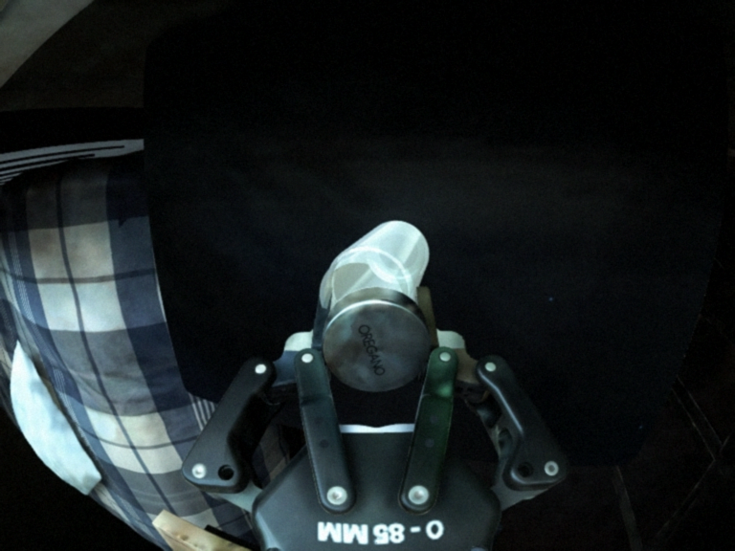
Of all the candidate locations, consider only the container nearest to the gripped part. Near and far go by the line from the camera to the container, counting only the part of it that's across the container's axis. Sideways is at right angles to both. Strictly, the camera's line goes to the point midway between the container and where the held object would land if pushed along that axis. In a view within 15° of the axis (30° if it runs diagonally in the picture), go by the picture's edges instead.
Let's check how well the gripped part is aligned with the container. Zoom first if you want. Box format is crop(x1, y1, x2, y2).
crop(250, 190, 500, 440)
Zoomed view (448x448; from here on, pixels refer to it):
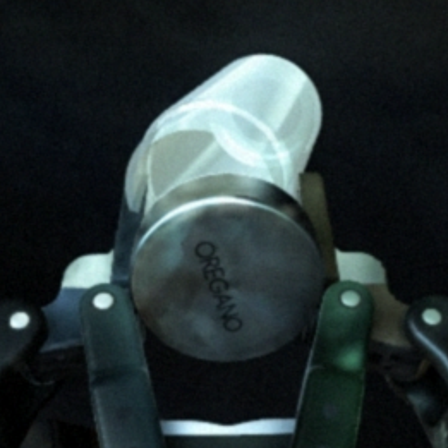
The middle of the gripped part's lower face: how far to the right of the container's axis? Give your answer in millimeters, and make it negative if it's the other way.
13.2
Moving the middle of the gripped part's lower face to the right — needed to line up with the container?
No
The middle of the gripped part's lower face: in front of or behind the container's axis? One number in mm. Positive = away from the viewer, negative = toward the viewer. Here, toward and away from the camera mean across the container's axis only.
6.3
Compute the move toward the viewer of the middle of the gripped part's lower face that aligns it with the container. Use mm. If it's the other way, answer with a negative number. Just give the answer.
6.3
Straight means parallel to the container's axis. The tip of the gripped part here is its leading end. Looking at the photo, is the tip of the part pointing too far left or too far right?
It's pointing too far left.
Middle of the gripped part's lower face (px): (225, 256)
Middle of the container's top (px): (197, 197)
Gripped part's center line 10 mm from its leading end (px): (226, 279)
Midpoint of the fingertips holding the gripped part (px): (223, 192)
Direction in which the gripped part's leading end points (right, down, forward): [0.00, -0.37, 0.93]
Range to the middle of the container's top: 15.2 cm
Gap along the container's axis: 6.1 mm
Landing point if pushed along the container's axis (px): (231, 245)
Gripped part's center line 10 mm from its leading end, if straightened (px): (215, 276)
